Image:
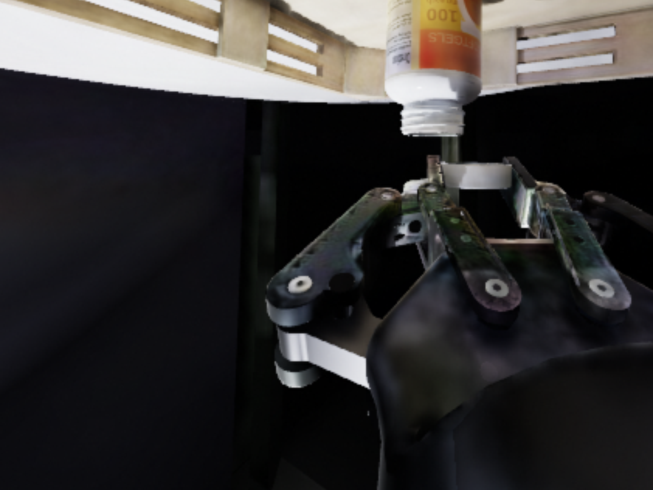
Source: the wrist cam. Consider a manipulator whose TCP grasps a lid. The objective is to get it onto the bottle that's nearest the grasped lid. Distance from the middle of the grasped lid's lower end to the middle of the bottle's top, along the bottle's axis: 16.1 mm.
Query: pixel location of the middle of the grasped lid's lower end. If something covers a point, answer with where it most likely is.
[473, 163]
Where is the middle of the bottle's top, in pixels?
[432, 134]
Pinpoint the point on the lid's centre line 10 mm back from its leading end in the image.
[473, 182]
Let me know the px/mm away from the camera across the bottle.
0.2
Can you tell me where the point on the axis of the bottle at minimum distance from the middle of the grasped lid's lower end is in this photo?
[432, 162]
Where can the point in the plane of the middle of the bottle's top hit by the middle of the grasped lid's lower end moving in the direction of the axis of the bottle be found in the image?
[473, 133]
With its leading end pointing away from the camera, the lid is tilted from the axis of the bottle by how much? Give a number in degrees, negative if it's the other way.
-1
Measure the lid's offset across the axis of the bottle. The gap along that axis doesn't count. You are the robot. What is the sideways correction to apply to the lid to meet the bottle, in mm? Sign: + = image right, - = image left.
-23.1 mm
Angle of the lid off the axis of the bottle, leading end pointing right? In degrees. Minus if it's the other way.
1
